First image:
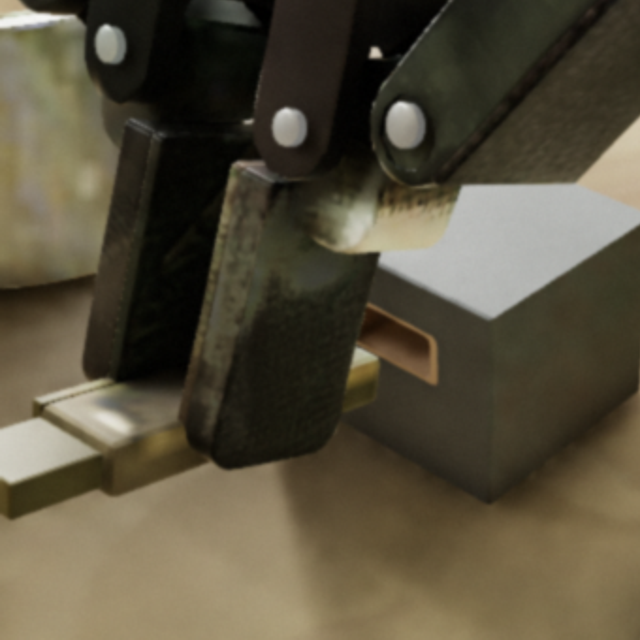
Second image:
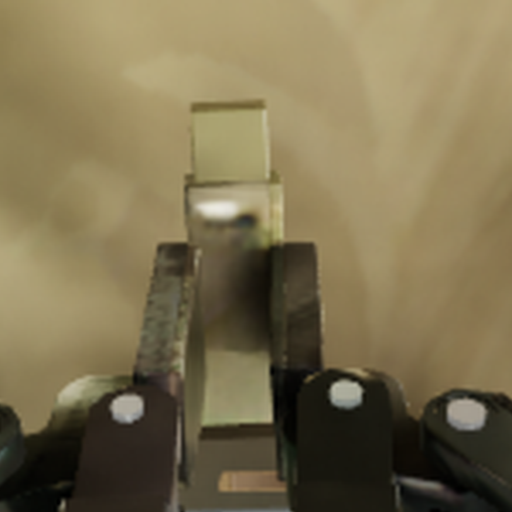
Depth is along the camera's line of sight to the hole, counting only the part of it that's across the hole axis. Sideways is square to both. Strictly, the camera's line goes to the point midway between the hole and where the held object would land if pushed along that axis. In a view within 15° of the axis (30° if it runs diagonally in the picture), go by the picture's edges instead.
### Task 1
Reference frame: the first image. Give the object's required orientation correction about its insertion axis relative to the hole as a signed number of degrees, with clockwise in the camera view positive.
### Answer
3°
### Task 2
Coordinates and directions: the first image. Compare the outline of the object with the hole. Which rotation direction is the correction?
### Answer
Clockwise
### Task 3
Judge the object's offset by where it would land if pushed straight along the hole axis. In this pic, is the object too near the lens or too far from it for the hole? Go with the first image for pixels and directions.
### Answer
Too near
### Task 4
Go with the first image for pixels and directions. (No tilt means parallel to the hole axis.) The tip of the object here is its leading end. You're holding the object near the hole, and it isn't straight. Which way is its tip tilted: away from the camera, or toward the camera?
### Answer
away
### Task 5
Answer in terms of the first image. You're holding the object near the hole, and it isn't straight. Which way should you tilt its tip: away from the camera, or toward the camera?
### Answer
toward
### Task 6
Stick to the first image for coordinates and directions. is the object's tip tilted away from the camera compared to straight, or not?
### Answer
yes
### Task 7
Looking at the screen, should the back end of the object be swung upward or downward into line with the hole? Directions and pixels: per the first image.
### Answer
downward
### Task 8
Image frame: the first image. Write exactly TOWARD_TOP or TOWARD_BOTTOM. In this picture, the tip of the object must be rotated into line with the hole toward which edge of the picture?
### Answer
TOWARD_TOP
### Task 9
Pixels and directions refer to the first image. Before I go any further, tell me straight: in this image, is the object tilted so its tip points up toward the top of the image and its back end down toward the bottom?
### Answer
No
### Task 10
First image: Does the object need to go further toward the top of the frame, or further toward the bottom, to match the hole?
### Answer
Further toward the bottom
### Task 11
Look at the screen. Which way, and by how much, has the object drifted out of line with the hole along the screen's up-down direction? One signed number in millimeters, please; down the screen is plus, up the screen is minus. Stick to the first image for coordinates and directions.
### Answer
-1.1 mm
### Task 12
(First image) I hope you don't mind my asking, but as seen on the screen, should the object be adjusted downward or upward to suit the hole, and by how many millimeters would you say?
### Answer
Downward, 1.1 mm
